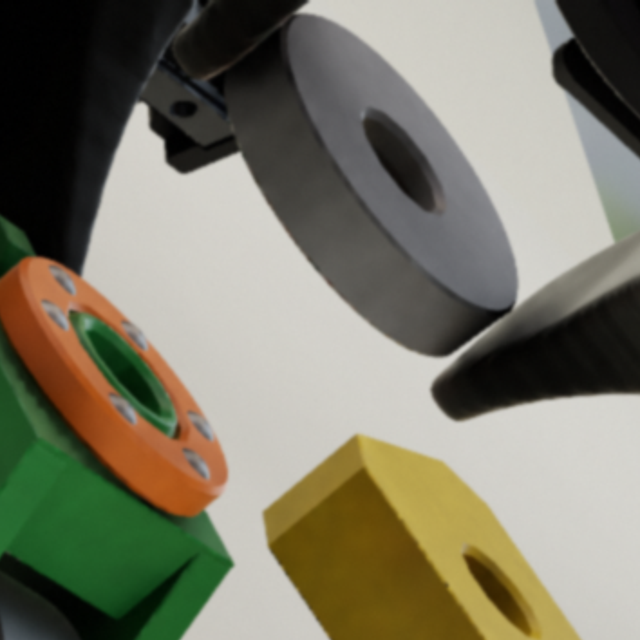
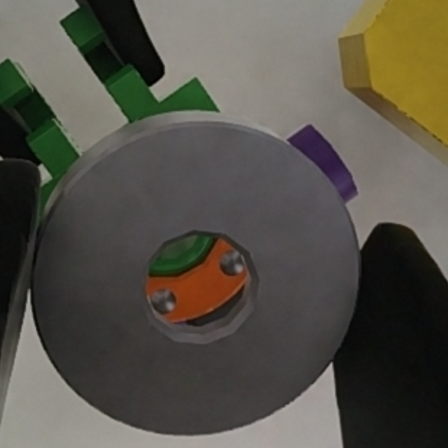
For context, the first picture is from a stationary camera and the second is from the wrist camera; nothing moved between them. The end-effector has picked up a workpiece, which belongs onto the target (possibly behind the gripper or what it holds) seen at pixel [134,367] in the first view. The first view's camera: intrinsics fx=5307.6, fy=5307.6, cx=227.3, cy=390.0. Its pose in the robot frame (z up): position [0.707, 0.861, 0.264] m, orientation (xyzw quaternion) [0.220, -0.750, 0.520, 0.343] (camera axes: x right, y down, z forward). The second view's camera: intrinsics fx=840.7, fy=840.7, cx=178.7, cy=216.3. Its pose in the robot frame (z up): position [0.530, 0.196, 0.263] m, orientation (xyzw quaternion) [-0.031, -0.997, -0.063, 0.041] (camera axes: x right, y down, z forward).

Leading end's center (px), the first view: (341, 207)
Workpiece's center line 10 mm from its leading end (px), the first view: (401, 163)
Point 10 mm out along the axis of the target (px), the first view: (191, 318)
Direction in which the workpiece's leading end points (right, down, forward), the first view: [-0.75, 0.55, 0.35]
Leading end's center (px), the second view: (190, 264)
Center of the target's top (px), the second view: (165, 223)
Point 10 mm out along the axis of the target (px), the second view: (169, 230)
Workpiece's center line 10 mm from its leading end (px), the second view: (199, 287)
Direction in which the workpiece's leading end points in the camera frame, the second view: [-0.12, -0.27, 0.96]
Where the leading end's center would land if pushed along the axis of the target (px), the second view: (172, 231)
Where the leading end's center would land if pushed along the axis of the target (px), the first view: (140, 378)

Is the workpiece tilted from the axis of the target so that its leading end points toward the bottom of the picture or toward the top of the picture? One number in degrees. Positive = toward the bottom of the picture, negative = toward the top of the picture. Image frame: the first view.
-4

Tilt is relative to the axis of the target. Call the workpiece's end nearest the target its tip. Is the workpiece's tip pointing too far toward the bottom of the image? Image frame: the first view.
No

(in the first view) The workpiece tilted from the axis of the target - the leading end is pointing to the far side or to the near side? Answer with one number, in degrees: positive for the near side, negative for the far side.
-8

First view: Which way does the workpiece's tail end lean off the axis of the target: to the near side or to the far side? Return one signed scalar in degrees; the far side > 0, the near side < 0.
-8

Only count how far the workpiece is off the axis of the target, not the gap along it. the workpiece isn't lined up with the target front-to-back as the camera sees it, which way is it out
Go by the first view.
forward, toward the camera

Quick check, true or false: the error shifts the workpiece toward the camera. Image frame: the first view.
True

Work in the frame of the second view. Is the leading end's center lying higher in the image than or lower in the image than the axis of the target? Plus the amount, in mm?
Lower, 1.7 mm

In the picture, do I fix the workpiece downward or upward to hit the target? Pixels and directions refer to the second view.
Fix it upward in the picture.
